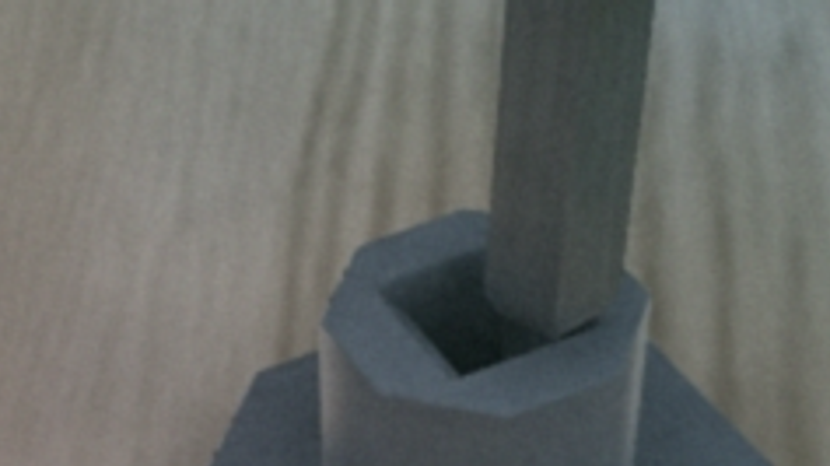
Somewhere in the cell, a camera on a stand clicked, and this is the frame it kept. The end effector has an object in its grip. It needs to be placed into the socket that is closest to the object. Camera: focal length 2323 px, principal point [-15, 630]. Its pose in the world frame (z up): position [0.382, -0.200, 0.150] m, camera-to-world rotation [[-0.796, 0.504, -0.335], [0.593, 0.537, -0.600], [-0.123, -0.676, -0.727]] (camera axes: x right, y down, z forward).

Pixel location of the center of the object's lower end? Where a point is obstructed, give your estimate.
[549, 312]
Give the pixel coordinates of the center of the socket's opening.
[484, 306]
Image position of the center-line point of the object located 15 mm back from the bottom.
[566, 139]
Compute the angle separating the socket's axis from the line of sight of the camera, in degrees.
50
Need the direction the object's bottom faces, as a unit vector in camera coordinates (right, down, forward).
[0.07, 0.76, 0.64]
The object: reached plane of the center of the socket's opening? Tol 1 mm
Yes
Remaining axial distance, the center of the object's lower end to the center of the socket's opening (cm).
0.10 cm
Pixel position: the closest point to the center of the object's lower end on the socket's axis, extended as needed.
[484, 296]
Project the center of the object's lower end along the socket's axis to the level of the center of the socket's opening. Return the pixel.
[549, 322]
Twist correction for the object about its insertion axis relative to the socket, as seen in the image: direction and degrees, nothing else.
clockwise 18°
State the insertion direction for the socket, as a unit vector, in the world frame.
[0.00, 0.00, -1.00]
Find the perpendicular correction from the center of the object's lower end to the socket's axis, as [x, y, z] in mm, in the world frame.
[2.1, -4.9, 0.0]
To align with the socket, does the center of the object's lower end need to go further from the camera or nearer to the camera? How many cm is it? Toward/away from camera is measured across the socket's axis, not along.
0.18 cm further
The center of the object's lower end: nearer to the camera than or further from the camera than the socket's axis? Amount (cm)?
0.18 cm nearer
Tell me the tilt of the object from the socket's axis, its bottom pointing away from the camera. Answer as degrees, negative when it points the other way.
-7
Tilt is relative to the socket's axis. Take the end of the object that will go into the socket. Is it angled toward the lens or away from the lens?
Toward the lens
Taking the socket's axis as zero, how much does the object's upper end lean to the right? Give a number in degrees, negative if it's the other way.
1
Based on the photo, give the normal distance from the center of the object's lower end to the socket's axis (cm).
0.53
